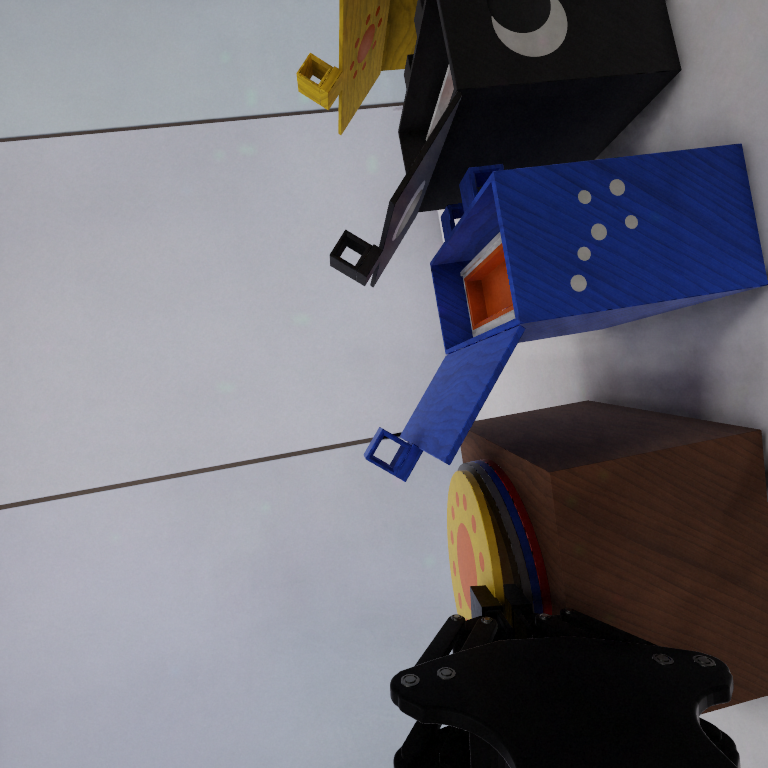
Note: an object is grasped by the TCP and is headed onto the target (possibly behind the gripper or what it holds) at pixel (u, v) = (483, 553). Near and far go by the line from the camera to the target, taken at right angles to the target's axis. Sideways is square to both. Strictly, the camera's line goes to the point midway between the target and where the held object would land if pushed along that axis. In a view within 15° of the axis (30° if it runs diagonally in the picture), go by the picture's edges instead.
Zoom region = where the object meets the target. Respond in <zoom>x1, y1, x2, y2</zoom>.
<zoom>280, 368, 680, 768</zoom>
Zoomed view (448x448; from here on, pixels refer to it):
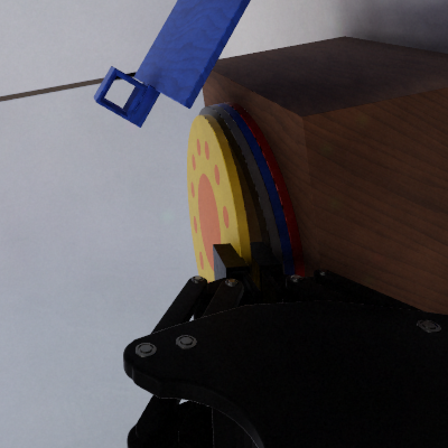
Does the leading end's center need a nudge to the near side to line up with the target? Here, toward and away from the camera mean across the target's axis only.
no
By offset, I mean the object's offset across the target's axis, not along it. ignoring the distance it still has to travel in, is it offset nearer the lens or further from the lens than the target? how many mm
nearer the lens, 5.0 mm
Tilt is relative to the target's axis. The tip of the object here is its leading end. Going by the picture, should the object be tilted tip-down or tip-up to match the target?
tip-up
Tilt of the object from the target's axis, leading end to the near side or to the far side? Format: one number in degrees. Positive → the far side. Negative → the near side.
0
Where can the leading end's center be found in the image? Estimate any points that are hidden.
(217, 220)
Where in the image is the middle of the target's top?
(228, 207)
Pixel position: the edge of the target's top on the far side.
(207, 213)
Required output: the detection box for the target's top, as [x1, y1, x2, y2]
[195, 107, 275, 324]
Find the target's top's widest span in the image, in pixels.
226
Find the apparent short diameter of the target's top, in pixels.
54
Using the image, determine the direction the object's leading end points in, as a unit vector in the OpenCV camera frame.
[1.00, -0.04, 0.06]
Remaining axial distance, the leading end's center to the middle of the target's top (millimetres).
7.5 mm
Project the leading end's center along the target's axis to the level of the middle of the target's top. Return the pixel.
(233, 217)
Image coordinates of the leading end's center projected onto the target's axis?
(212, 210)
